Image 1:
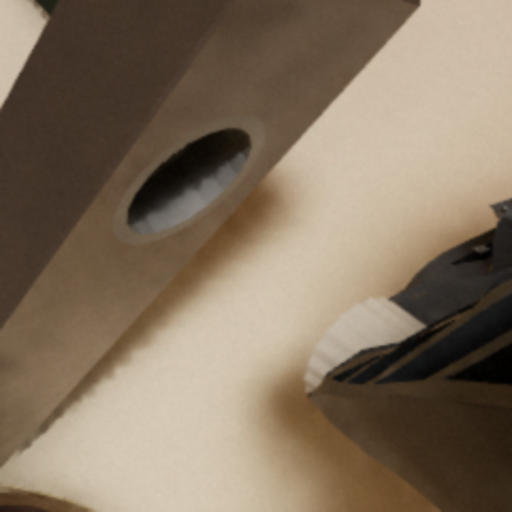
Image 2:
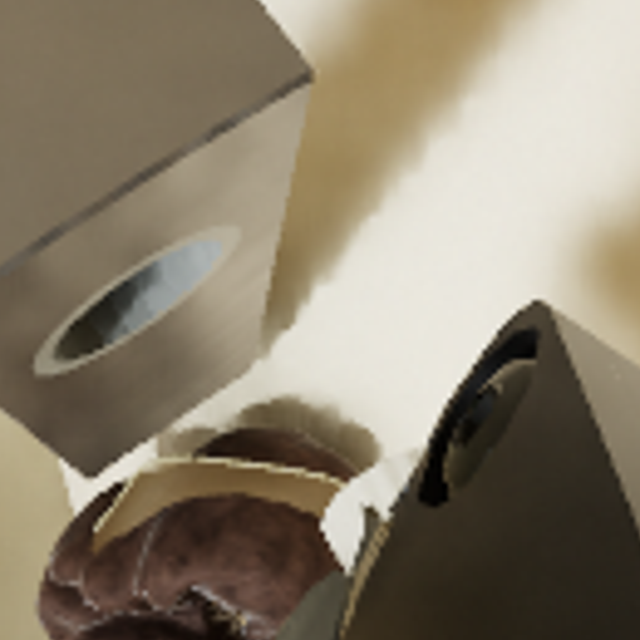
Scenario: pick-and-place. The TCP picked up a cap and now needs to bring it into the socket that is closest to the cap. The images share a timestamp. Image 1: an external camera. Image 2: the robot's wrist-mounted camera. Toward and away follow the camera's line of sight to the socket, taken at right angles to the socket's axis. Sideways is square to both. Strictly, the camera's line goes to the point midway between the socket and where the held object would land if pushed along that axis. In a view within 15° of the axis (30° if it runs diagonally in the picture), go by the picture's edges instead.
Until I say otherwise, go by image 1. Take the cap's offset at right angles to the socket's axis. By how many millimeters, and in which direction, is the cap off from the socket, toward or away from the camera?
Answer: 8.8 mm away from the camera
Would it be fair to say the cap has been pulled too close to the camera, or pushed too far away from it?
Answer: pushed
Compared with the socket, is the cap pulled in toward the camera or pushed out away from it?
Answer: Pushed out
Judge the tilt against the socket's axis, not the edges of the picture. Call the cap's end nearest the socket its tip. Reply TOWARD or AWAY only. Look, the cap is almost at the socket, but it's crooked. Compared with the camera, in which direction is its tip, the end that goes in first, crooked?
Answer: AWAY
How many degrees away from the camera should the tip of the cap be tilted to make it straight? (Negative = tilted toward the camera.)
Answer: -21°
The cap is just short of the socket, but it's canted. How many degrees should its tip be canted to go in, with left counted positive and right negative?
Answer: -16°
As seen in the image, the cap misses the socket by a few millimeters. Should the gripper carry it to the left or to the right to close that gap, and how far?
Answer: To the left, 3.8 mm
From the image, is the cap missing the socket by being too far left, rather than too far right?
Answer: No
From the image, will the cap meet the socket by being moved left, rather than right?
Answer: Yes
